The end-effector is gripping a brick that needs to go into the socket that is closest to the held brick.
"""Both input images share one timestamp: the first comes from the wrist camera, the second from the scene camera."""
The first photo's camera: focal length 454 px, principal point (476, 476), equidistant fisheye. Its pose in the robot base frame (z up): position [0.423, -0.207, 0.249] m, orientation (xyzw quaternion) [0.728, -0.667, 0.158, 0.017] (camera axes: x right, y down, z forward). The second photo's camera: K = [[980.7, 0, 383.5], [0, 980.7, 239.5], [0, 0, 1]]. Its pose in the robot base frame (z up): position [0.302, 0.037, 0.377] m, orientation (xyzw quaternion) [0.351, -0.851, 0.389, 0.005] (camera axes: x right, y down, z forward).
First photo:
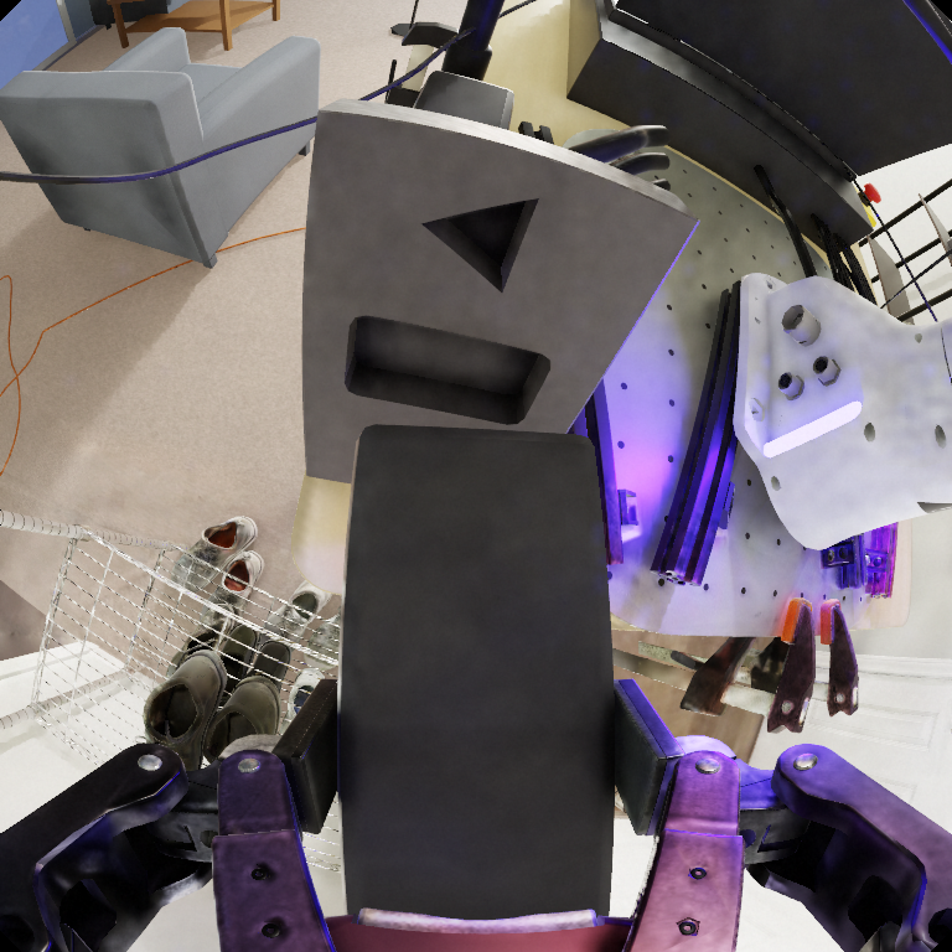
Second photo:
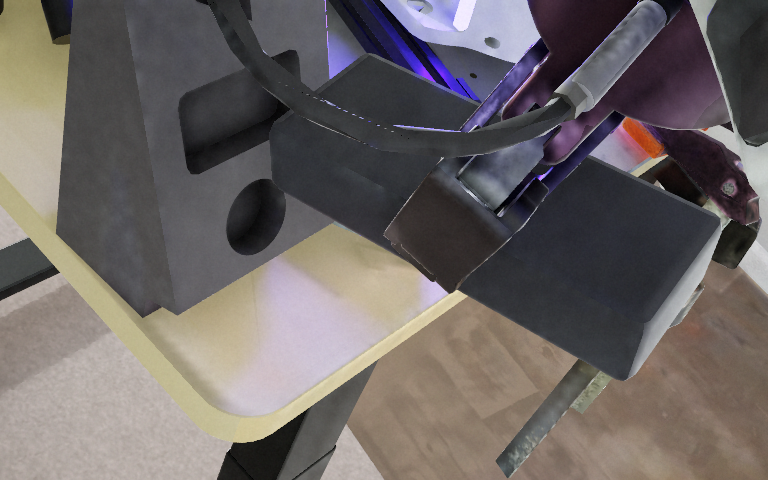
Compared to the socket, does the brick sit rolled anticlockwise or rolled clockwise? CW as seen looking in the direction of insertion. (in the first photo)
anticlockwise

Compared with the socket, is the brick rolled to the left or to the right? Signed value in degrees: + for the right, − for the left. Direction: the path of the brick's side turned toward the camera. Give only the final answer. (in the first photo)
-9

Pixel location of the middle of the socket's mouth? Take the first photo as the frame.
(443, 374)

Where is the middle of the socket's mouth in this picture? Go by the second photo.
(244, 110)

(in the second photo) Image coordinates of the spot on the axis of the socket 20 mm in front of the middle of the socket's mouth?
(278, 122)

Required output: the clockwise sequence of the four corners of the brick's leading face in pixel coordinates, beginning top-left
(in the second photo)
(265, 124), (365, 49), (363, 108), (269, 184)

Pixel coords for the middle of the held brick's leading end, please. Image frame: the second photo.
(318, 115)

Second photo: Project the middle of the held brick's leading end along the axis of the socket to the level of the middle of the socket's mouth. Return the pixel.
(262, 96)

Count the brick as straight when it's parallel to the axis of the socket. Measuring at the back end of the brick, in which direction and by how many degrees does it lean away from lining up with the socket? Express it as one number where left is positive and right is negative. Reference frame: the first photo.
-2°

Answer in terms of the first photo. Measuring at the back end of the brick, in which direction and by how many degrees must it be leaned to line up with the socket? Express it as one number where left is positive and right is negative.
+2°

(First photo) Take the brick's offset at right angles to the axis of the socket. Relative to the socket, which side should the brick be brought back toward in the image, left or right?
Left

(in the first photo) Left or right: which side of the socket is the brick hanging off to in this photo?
right

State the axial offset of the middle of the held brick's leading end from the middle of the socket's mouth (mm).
33

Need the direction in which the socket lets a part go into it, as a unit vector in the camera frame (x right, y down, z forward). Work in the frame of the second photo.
[-0.76, -0.33, 0.56]

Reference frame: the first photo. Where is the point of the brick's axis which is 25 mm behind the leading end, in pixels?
(474, 532)

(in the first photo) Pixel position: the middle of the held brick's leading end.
(474, 450)

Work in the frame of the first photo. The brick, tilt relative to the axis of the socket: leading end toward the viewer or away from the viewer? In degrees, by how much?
12° toward

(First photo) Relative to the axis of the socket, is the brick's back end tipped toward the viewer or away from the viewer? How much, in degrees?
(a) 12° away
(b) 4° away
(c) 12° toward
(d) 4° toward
a

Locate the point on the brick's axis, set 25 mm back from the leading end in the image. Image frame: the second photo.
(367, 140)

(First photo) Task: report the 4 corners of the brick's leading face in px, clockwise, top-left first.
(362, 418), (592, 430), (561, 475), (373, 467)

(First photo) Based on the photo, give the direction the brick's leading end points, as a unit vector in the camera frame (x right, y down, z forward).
[0.00, -0.92, 0.40]

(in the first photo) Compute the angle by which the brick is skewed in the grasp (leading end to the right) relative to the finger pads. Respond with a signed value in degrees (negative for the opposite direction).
0

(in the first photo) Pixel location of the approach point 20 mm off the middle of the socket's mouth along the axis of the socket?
(439, 417)

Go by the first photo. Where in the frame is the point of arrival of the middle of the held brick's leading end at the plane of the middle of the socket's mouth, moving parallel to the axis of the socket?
(476, 375)
